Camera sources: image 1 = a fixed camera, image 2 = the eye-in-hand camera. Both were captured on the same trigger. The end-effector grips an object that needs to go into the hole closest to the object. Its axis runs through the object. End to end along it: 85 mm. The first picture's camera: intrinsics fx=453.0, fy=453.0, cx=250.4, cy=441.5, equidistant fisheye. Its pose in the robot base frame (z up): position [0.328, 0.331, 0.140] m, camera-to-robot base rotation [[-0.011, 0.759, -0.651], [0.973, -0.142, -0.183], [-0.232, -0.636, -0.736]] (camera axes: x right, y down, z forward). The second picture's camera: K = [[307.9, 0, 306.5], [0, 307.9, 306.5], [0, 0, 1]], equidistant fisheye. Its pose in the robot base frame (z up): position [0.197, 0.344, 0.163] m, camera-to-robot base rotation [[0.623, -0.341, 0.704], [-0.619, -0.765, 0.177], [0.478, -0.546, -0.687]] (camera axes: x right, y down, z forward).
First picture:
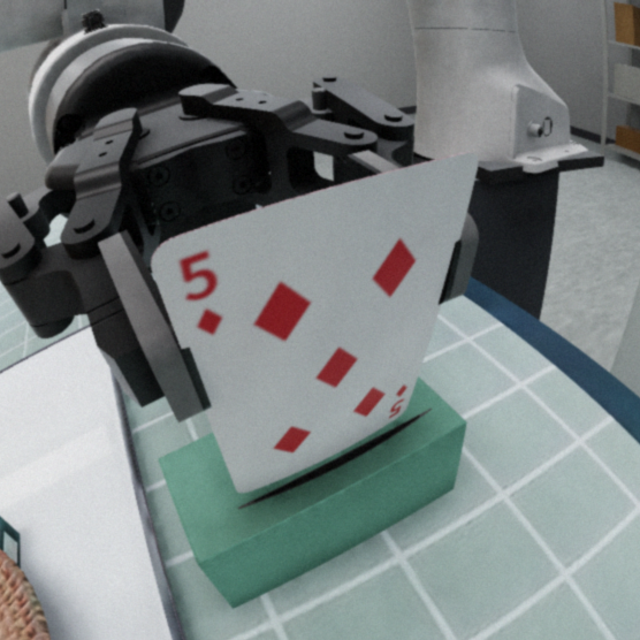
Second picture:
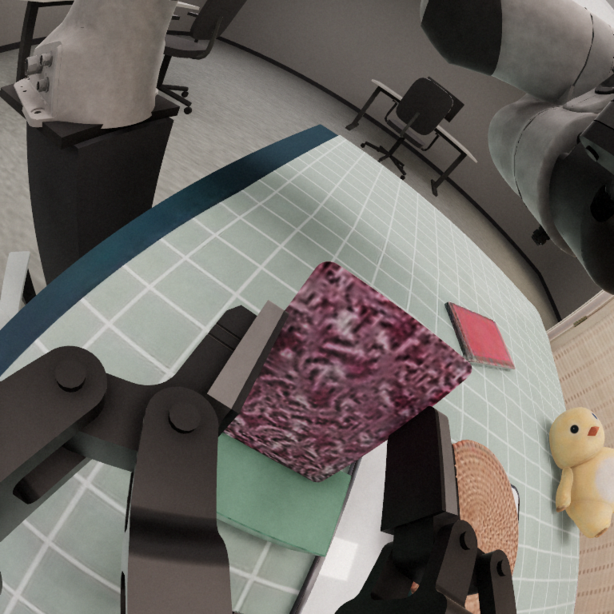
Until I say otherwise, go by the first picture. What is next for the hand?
Swing the object's rear end 7° left and 14° farther from the camera, pivoting on its leading end. Shift the object 4.3 mm right and 0.9 mm closer to the camera. Then push it straight in.
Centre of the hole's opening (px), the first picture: (343, 459)
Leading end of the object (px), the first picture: (327, 454)
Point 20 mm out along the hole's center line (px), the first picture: (337, 411)
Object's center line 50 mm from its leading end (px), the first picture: (337, 342)
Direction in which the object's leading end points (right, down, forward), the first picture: [0.11, 0.45, 0.89]
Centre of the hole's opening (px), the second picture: (256, 447)
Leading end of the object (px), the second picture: (263, 455)
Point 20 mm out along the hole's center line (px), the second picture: (274, 438)
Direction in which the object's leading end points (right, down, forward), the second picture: [-0.54, 0.70, 0.47]
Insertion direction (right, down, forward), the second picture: [-0.48, 0.55, 0.69]
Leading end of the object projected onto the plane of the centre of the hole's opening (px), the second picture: (261, 456)
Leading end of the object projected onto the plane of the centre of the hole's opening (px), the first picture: (328, 459)
